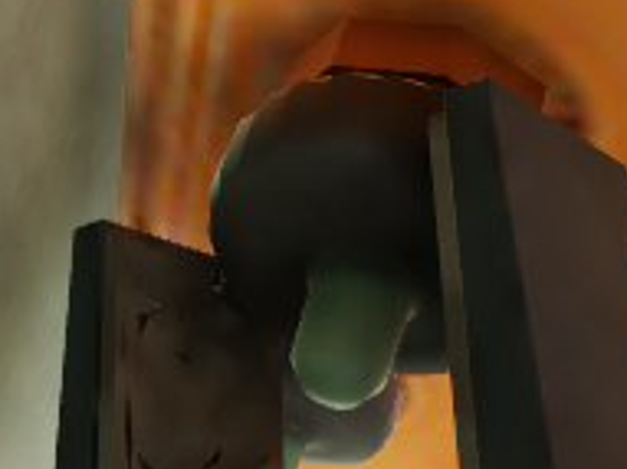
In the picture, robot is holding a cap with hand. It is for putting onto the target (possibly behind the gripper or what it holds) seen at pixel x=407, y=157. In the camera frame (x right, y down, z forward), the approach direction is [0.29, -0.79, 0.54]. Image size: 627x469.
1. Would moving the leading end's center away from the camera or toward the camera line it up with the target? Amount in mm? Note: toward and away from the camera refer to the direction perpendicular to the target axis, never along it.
Away, 0.1 mm
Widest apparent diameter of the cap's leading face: 345 px
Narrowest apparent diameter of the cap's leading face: 235 px
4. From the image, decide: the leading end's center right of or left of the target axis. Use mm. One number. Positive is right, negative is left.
-0.3
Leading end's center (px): (390, 201)
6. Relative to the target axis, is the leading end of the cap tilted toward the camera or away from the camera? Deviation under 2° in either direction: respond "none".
Away
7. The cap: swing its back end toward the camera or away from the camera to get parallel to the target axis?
Away
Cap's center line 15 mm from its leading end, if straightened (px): (351, 324)
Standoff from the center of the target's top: 6.1 mm
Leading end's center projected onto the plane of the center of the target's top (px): (404, 156)
